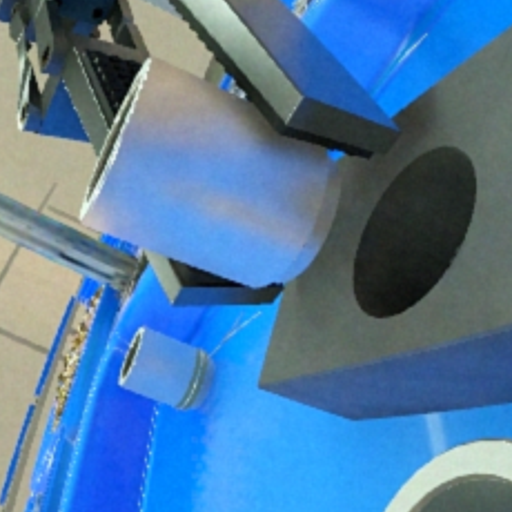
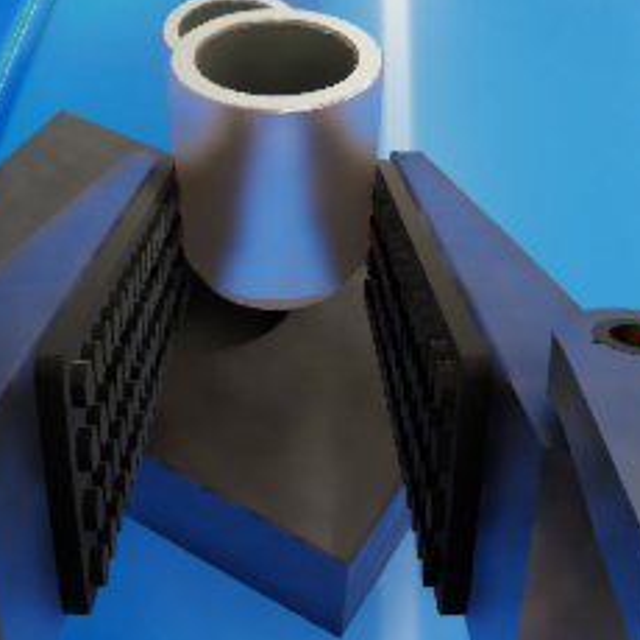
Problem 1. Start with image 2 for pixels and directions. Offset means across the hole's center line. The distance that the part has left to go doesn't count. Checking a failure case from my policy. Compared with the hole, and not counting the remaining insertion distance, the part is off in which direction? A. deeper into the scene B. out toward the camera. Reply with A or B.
B
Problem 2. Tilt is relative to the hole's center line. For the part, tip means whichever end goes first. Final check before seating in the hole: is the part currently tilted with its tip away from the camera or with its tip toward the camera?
It is tilted with its tip 7° toward the camera.
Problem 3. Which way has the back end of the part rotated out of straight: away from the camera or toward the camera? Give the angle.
Away from the camera, 7°
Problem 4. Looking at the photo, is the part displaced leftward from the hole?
No
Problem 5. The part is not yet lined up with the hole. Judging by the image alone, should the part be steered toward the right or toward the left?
Toward the left
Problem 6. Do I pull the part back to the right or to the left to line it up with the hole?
left
